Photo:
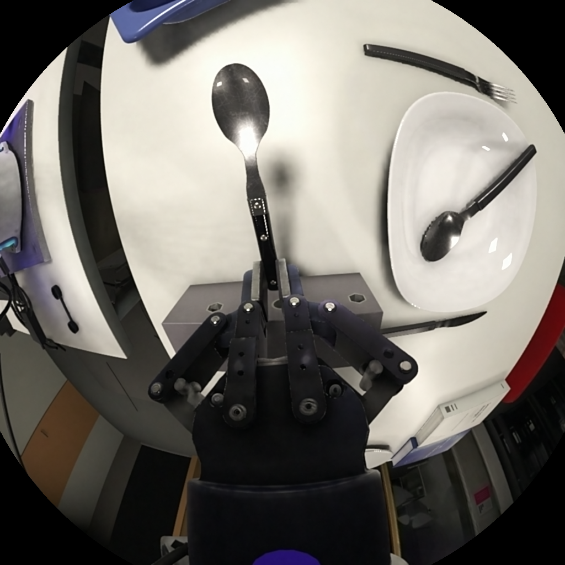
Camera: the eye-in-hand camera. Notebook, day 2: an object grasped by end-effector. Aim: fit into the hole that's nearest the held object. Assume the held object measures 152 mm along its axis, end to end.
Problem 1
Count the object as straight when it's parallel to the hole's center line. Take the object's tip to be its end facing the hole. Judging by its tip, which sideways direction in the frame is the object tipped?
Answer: Right

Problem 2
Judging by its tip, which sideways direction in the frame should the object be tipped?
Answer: Left

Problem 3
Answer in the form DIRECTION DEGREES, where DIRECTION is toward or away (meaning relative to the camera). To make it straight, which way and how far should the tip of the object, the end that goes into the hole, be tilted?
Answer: toward 19

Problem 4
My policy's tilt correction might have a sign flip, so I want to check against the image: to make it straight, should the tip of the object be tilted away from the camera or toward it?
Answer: The tip should be tilted toward the camera.

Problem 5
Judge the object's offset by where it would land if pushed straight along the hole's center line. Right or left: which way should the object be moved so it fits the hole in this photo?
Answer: right
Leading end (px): (275, 289)
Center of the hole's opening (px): (284, 303)
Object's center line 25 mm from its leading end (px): (270, 266)
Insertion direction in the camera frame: [0.10, 0.88, 0.46]
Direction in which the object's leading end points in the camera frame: [0.11, 0.68, 0.72]
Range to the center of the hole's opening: 17.5 cm
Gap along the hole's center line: 11.6 mm
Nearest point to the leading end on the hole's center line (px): (283, 290)
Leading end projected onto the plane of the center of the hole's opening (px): (277, 302)
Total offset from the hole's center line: 6.7 mm
